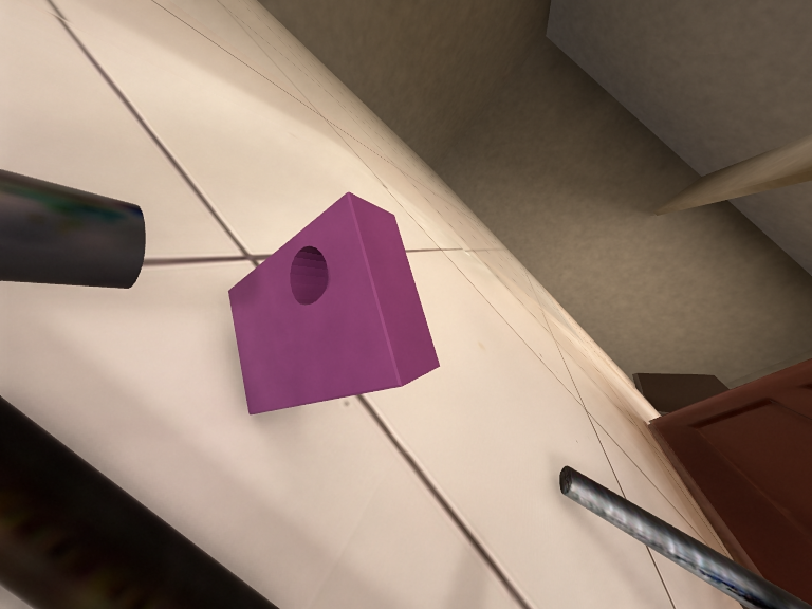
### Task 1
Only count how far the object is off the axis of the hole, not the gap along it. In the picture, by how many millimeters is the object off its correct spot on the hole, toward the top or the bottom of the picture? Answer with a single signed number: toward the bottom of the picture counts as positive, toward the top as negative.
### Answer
-2.3 mm
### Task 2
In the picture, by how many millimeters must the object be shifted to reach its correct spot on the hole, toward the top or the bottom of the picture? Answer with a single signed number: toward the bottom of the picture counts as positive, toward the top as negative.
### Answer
+2.3 mm
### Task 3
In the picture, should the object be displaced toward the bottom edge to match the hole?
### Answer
Yes
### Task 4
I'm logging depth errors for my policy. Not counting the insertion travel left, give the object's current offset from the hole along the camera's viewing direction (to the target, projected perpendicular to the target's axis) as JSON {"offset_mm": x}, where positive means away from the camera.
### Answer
{"offset_mm": 9.8}
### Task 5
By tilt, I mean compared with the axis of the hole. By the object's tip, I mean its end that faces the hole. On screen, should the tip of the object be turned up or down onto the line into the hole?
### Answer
up
